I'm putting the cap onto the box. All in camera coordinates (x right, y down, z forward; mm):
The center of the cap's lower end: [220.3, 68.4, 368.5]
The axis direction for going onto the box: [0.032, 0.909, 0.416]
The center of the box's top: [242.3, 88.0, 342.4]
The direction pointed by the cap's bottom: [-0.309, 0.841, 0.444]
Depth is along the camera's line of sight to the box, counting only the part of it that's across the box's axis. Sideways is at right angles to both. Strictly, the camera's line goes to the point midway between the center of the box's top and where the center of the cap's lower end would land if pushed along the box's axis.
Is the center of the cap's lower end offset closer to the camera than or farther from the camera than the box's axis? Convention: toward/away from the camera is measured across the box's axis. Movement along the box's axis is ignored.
Farther
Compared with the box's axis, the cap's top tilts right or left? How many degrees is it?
Right, 18°
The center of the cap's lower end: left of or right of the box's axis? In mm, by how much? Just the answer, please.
Left, 37 mm
